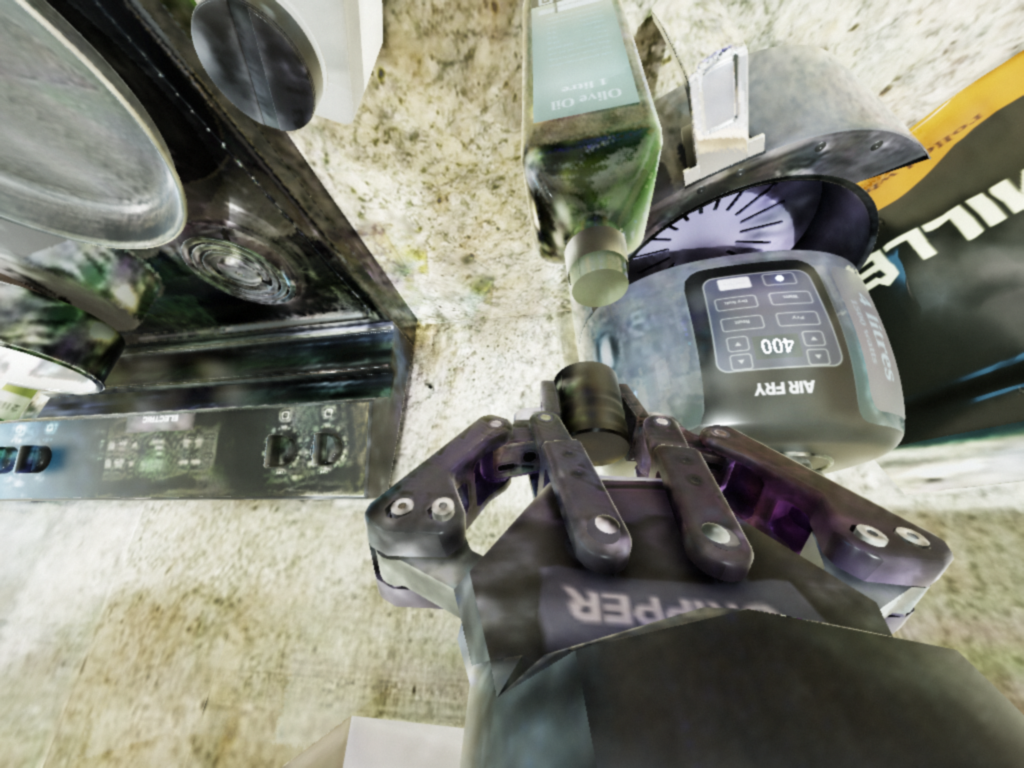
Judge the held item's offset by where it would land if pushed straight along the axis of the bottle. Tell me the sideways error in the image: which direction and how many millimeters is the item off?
Left, 11.9 mm
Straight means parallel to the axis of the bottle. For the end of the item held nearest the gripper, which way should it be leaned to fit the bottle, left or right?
left
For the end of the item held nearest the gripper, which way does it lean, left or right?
right
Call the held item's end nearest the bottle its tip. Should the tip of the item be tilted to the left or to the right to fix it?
The tip should be tilted to the right.
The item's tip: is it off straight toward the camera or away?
Away, by 15°.
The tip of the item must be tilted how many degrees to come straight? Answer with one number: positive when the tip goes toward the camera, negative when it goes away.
+15°
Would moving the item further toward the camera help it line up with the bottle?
Yes
